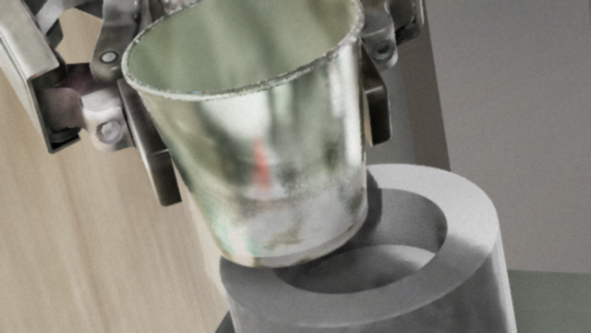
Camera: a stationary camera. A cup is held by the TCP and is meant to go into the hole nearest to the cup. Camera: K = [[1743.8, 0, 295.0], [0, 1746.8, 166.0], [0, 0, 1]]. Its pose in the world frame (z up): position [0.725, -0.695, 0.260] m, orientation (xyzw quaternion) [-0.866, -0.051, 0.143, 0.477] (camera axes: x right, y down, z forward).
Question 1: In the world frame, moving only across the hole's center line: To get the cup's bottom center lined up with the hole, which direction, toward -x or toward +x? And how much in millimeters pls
18.4 mm +x
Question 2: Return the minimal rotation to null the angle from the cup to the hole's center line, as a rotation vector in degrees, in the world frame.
[2, 1, 0]
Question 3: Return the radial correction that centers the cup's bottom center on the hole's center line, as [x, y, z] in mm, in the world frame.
[18.4, 2.4, 0.0]
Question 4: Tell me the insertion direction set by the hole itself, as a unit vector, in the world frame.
[0.00, 0.00, -1.00]
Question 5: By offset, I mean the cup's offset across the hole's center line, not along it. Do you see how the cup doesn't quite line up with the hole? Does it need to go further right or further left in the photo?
It needs to go further right.
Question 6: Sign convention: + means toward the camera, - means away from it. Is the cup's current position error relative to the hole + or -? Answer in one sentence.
The error is -.
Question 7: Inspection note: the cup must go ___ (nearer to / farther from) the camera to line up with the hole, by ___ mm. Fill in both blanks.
Nearer to, 3.9 mm
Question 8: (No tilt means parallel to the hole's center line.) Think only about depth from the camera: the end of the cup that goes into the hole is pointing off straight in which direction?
Toward the camera
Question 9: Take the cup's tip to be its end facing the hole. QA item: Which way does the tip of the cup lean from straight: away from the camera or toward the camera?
The tip leans 2° toward the camera.
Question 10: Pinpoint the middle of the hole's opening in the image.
(356, 238)
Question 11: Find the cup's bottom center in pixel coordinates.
(291, 226)
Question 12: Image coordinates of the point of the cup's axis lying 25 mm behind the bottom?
(272, 153)
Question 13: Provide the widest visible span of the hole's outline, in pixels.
183
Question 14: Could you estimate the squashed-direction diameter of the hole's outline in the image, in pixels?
100
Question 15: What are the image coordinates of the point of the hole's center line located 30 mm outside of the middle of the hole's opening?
(338, 153)
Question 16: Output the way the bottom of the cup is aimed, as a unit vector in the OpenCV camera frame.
[0.21, 0.86, 0.47]
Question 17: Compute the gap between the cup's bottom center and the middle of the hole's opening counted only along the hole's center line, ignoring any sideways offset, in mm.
7.0
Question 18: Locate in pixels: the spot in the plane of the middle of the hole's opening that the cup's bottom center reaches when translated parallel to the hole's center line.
(296, 245)
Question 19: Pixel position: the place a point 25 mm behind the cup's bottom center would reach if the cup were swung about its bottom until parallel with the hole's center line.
(274, 155)
